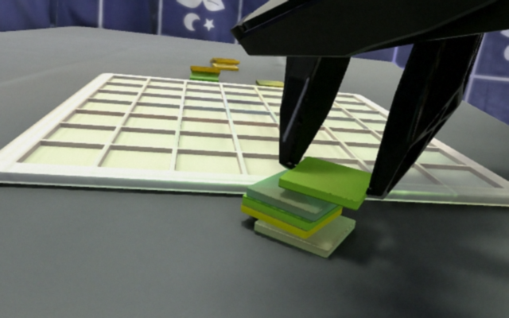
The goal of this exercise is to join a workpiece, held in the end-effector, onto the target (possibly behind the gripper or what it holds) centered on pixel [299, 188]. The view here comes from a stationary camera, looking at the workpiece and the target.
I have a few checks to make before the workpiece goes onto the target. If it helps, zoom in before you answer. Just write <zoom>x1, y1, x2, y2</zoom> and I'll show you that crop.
<zoom>190, 38, 470, 318</zoom>
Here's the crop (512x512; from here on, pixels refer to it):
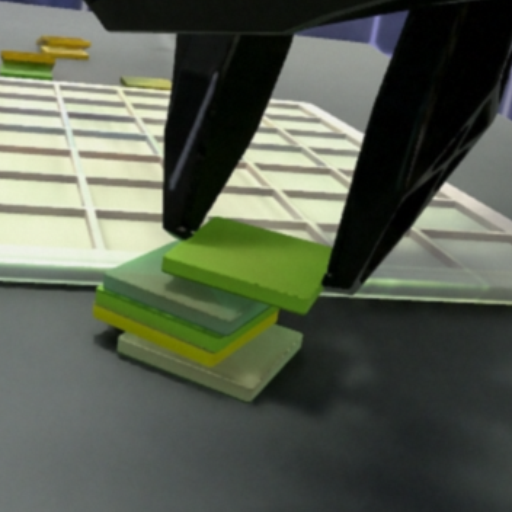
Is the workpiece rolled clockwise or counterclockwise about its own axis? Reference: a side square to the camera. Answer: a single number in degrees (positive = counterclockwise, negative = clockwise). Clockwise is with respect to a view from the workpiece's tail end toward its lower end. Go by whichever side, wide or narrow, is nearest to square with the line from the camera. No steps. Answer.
-14.5
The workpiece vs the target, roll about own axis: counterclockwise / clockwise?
Counterclockwise
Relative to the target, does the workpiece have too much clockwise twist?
No.
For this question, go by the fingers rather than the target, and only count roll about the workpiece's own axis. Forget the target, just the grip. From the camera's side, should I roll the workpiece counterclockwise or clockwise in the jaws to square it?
clockwise
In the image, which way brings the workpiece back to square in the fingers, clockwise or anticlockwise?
clockwise
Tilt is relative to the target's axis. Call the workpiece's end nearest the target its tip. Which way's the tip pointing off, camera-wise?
Away from the camera.
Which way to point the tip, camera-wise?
Toward the camera.
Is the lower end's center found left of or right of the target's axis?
Right
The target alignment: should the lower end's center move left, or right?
Left
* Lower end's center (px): (253, 268)
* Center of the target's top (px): (200, 275)
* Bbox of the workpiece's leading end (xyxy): [159, 229, 341, 316]
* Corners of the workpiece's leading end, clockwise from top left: (159, 271), (213, 229), (341, 265), (304, 316)
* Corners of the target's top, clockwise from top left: (101, 272), (177, 238), (295, 278), (230, 321)
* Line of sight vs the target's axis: 67.8°
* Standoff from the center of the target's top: 3 mm
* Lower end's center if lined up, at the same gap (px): (202, 260)
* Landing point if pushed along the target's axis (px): (251, 282)
